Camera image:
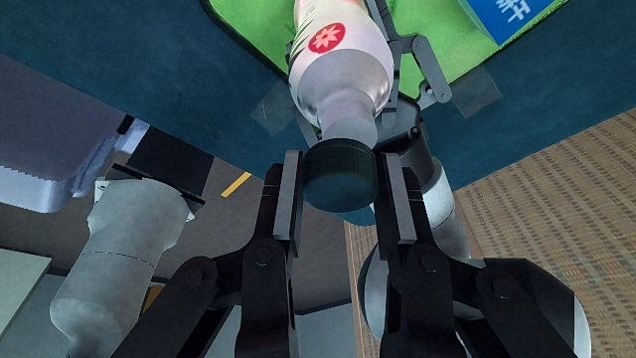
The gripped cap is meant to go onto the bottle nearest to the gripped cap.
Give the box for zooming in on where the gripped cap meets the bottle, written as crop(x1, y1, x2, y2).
crop(270, 70, 430, 230)
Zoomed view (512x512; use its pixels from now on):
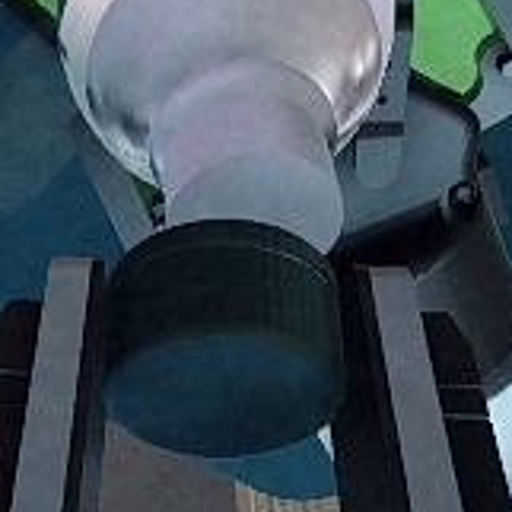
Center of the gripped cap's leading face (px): (220, 298)
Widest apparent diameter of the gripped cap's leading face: 231 px
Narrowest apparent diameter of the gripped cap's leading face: 147 px
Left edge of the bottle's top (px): (166, 239)
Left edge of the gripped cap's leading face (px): (108, 307)
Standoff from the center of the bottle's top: 15.4 mm
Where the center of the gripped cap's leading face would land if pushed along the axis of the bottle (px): (212, 223)

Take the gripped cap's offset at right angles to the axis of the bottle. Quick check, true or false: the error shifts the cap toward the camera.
True

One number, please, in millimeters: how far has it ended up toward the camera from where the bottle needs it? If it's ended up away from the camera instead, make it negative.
+1.7 mm

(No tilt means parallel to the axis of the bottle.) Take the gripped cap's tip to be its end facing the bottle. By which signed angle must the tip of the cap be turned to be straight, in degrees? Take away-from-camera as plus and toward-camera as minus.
+3.0°

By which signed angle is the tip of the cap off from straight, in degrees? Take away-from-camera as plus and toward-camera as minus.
-3.0°

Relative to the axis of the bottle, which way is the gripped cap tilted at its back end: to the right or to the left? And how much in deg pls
3.8° left
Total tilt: 4.8°
